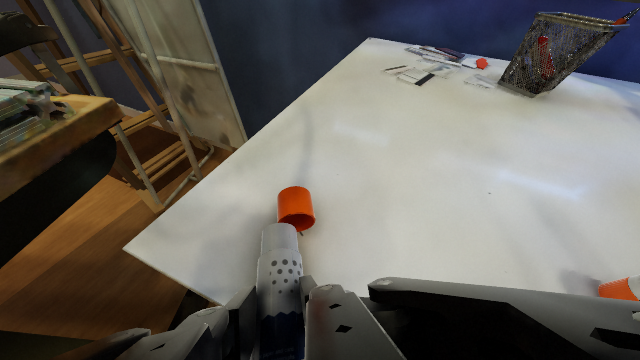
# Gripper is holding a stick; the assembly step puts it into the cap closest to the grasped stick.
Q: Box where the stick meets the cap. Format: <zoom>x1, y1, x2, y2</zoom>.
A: <zoom>170, 160, 370, 360</zoom>
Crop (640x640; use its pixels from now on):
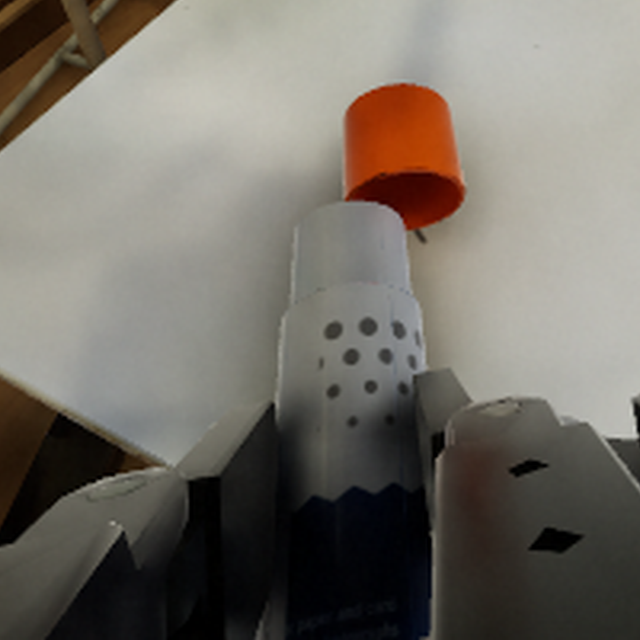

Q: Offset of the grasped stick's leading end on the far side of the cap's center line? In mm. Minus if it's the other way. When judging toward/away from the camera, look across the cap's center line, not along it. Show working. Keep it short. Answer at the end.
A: Leading end at [350, 233], cap at [406, 202]
Gap along the axis ≈ 4.8 mm
Pushed straight in, it lands at [349, 214]
Its miss has a component of 5.5 px farther from the camera
Scale that way ≈ 2.26 px/mm
Offset = 5.5 / 2.26 = 2.4 mm
=> 2.4

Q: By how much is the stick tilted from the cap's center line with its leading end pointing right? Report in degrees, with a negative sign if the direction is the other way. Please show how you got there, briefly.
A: Leading end at [350, 233]
50 mm back along its center line: [356, 502]
If it were straight, that would be at [360, 509]
The difference has a component of 2.2 px left
At about 6.36 px/mm, that's 2.2 / 6.36 = 0.3 mm
Its back end leans asin(0.3 / 50) = 0° that way
=> 0

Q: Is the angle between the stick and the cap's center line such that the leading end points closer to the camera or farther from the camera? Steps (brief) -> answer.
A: If it were straight, the stick would be seen about 62° from end-on
It's seen about 56° from end-on
Its back end leans 62 - 56 = 6° closer to the camera, so its leading end points farther from the camera
=> farther
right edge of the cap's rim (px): [461, 196]
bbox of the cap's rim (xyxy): [350, 172, 460, 229]
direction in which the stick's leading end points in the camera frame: [-0.17, -0.66, 0.73]
